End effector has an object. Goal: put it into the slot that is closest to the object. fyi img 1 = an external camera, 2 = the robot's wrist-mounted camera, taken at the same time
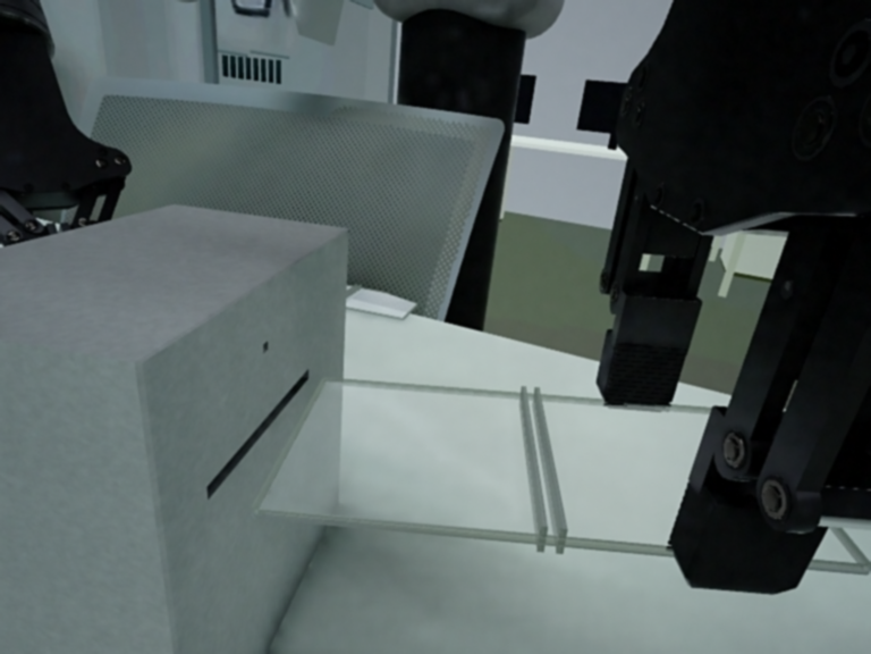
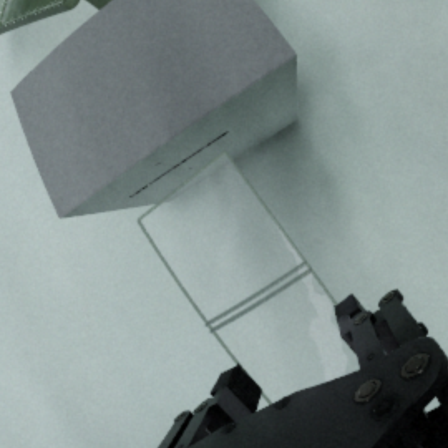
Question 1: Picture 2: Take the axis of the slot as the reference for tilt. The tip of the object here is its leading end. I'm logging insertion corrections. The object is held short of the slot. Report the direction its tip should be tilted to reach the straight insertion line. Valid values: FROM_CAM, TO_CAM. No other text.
TO_CAM
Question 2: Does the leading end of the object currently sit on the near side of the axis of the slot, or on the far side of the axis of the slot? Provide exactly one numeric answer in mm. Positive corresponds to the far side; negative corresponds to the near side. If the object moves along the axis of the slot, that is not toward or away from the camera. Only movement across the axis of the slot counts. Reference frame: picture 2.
0.5
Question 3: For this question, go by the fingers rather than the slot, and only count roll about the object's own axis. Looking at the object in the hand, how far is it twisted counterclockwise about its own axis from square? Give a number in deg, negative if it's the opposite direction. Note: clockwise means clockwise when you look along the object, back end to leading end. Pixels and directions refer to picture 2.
1.1
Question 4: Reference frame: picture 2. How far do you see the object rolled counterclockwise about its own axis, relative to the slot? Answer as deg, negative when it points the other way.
2.2
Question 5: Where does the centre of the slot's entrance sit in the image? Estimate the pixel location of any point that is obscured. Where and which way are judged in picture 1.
(267, 422)
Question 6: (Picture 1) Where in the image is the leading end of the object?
(293, 434)
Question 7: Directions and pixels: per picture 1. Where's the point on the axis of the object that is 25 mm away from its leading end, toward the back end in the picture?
(404, 443)
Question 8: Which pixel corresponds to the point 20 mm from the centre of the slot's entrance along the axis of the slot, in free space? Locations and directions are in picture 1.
(351, 437)
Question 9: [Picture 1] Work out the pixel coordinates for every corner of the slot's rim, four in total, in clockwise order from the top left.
(308, 368), (308, 378), (207, 500), (206, 487)
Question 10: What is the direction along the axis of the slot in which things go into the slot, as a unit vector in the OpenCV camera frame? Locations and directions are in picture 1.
[-0.98, -0.15, 0.11]
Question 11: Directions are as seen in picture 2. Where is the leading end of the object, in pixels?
(178, 186)
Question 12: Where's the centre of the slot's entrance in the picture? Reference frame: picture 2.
(176, 166)
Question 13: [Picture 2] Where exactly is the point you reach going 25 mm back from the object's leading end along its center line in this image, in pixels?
(213, 238)
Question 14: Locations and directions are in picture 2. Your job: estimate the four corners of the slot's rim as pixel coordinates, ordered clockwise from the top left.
(128, 197), (227, 131), (228, 132), (131, 197)
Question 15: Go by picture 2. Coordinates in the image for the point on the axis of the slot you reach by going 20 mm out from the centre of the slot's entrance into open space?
(201, 208)
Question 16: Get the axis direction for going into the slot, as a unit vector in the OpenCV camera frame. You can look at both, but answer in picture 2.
[-0.52, -0.84, 0.18]
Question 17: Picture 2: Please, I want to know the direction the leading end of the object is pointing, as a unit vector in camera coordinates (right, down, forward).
[-0.57, -0.78, 0.24]
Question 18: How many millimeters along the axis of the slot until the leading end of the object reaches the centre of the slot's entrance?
7.7 mm
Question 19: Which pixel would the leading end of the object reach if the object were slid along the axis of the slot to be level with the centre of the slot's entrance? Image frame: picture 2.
(169, 170)
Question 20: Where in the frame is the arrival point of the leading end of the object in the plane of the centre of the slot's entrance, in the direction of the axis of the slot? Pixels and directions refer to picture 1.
(260, 428)
